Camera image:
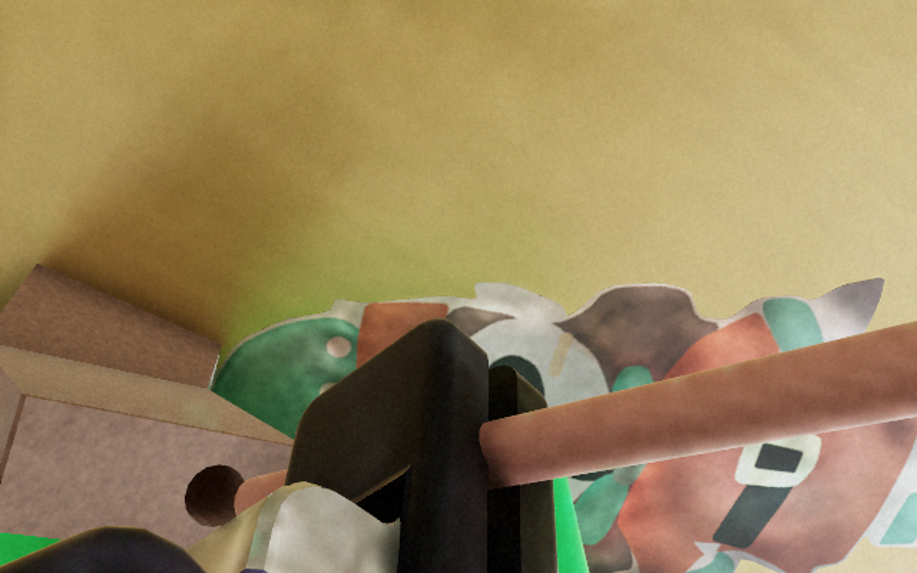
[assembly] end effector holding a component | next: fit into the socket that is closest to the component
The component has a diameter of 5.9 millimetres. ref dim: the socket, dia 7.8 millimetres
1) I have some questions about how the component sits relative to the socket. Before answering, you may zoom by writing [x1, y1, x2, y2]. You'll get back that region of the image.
[140, 393, 320, 573]
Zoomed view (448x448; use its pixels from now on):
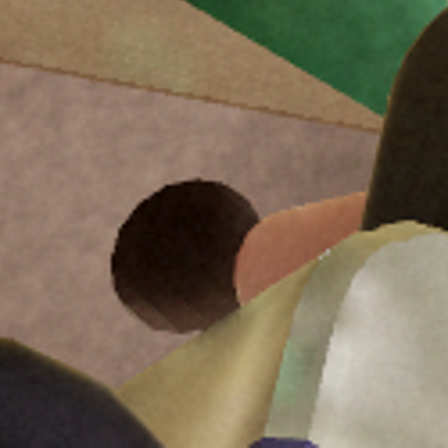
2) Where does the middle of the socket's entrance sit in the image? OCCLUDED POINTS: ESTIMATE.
(189, 256)
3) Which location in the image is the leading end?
(273, 278)
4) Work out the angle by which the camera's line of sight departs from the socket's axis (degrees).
24 degrees
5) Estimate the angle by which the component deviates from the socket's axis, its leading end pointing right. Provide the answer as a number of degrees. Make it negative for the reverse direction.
-15
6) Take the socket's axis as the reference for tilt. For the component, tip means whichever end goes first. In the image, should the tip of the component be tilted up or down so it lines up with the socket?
up
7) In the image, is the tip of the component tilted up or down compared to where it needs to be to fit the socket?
down
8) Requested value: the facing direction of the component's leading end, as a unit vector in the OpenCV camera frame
[-0.69, 0.26, 0.67]
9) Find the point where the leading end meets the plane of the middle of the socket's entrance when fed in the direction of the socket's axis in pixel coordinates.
(200, 219)
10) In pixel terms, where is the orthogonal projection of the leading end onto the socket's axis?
(261, 318)
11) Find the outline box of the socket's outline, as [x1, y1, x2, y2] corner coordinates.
[110, 178, 265, 334]
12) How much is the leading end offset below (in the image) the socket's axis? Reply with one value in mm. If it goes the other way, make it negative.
-2
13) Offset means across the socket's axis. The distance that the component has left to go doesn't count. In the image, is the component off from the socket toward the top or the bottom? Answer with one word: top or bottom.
top
